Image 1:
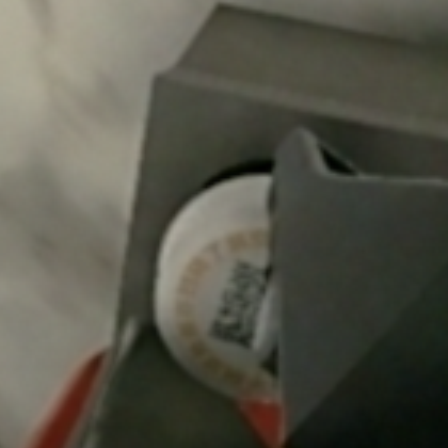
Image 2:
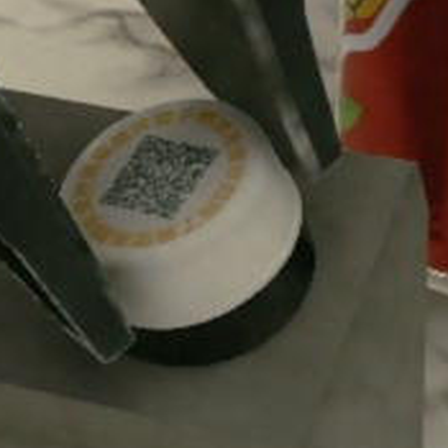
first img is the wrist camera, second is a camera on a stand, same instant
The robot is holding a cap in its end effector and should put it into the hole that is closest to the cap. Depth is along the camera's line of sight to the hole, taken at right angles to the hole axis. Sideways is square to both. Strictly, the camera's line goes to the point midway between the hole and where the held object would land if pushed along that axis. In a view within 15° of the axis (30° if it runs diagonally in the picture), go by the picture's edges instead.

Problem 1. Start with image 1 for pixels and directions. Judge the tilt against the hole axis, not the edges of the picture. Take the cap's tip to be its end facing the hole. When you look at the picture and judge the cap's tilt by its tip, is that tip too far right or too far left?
The tip is too far left.
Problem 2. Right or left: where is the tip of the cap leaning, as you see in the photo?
left
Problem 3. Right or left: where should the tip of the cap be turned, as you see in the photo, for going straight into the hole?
right
